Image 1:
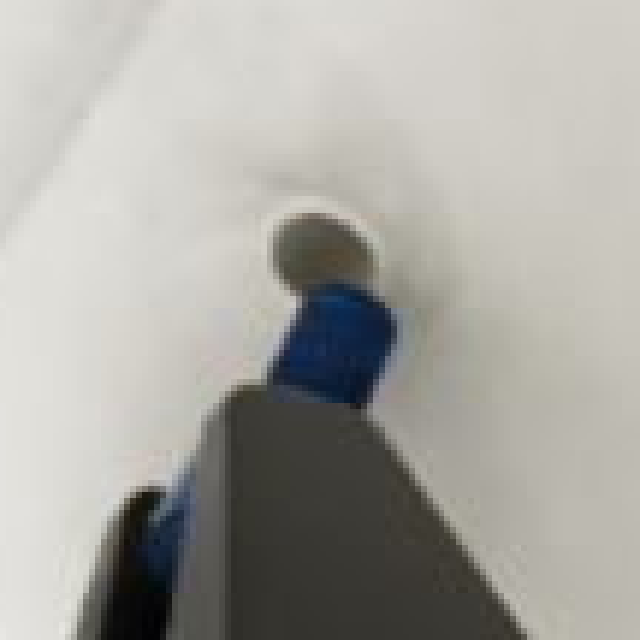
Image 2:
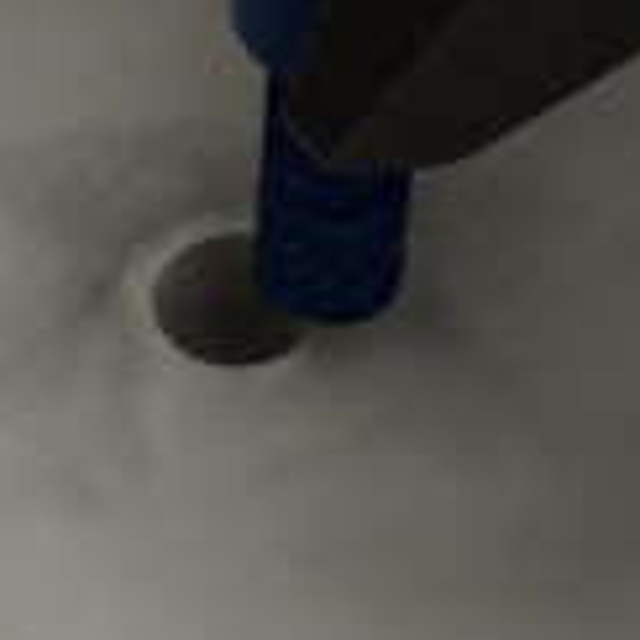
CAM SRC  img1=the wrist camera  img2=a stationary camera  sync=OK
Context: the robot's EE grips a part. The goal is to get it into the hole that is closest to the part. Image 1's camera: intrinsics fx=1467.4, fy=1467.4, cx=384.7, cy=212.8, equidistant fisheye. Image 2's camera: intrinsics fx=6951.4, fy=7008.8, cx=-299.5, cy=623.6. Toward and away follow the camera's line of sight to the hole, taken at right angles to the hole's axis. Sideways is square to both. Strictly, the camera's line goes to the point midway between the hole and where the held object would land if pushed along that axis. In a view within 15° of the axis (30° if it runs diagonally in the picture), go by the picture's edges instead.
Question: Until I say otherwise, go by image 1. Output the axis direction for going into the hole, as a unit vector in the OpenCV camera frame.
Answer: [0.33, -0.51, 0.80]
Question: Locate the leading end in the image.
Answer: (348, 322)
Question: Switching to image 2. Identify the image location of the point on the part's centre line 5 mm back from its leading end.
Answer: (332, 210)
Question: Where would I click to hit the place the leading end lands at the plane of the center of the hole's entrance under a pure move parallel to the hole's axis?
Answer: (326, 291)
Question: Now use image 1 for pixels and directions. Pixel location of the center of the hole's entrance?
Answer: (323, 264)
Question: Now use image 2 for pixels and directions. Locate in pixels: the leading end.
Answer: (326, 274)
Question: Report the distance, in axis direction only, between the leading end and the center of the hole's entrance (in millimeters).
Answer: 1.4 mm
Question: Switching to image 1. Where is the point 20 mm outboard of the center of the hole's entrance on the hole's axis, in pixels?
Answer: (218, 418)
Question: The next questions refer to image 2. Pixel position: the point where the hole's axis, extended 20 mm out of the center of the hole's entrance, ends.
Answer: (233, 54)
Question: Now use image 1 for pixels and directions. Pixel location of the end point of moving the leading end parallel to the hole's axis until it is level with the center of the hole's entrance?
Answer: (354, 312)
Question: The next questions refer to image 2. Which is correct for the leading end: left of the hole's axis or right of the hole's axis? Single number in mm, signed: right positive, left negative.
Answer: 4.8
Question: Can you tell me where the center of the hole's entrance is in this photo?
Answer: (236, 298)
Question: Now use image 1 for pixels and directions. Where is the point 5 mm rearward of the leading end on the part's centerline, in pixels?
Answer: (330, 361)
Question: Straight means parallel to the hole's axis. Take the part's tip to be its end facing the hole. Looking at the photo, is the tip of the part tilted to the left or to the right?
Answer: To the left.
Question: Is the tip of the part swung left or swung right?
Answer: It's swung left.
